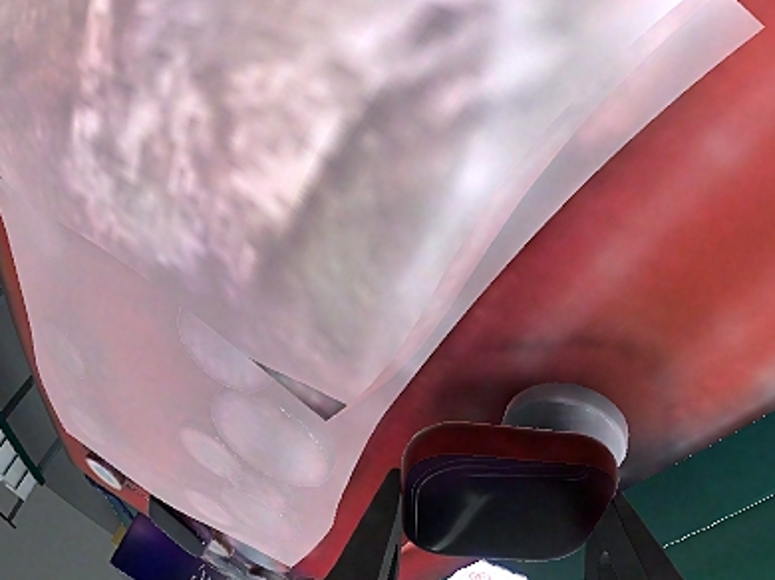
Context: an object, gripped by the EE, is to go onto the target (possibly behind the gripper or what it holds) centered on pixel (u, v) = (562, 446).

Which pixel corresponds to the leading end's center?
[503, 477]
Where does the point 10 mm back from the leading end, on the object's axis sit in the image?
[504, 515]
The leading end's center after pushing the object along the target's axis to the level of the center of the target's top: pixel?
[514, 438]
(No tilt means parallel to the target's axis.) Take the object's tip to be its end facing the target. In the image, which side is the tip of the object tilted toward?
Left
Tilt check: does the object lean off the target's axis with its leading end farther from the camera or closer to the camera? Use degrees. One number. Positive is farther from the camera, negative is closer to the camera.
+2.8
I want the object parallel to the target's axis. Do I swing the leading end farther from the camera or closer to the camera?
closer
